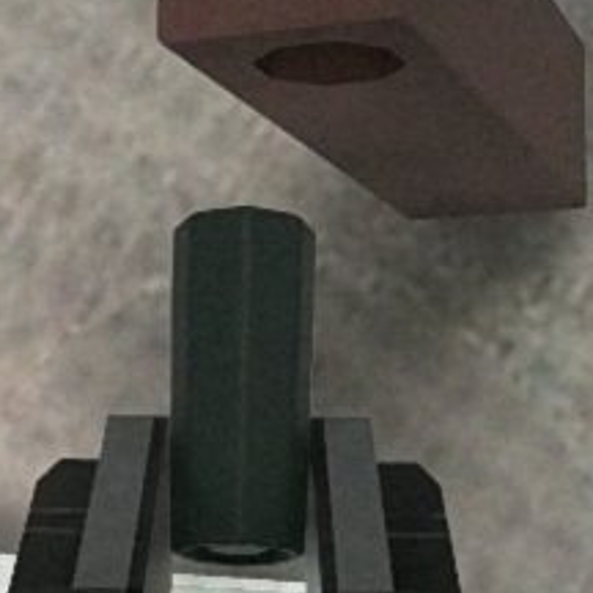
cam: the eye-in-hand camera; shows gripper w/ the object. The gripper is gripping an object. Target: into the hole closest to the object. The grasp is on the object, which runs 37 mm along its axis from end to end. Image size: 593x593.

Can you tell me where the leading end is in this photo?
(244, 230)
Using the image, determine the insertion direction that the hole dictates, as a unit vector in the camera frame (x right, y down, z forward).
[0.02, -0.99, 0.15]
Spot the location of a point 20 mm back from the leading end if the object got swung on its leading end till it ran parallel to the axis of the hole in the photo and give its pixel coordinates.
(242, 409)
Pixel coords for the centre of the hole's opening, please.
(329, 64)
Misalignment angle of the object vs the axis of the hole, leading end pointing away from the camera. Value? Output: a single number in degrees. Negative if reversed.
9.2
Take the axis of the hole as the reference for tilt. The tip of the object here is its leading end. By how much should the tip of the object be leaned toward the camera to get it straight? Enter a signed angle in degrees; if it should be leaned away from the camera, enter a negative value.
9.2°
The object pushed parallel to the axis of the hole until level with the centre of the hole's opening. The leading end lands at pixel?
(246, 63)
